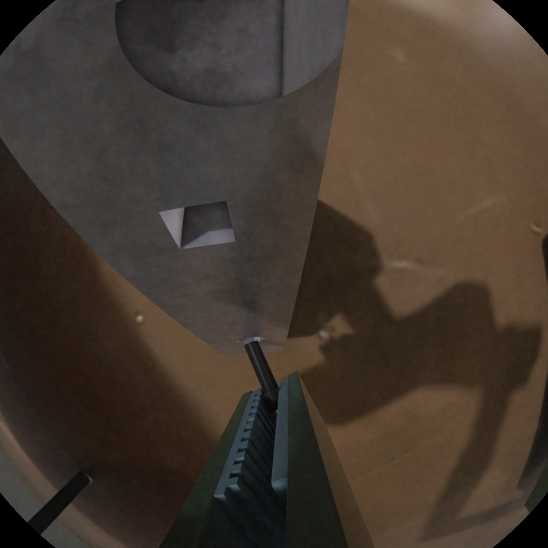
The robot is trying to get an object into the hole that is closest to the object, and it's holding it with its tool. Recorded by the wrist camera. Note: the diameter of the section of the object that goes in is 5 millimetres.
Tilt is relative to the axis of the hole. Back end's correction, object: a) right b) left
b
